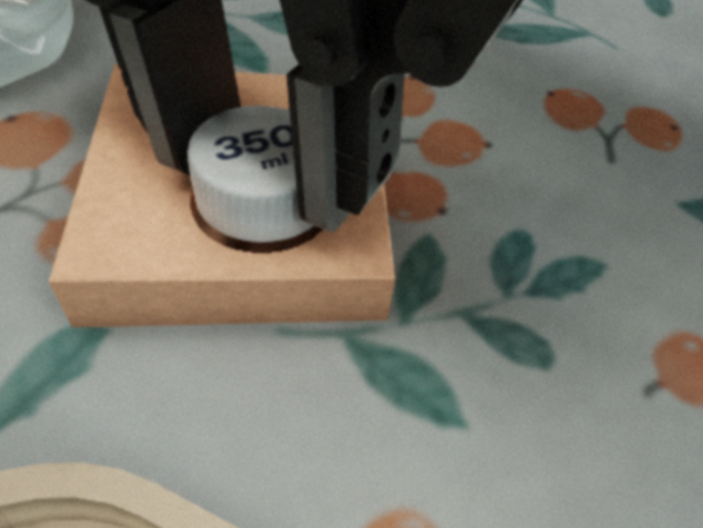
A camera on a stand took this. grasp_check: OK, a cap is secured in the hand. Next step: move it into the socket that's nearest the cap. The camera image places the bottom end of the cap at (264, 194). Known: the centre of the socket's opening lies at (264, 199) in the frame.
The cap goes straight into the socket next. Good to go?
Yes. It's lined up and straight, so guide it straight in.
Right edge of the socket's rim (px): (333, 197)
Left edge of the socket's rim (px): (190, 201)
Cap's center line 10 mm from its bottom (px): (262, 161)
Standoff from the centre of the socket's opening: 2 mm
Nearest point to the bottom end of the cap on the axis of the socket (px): (263, 192)
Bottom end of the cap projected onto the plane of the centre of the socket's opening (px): (265, 201)
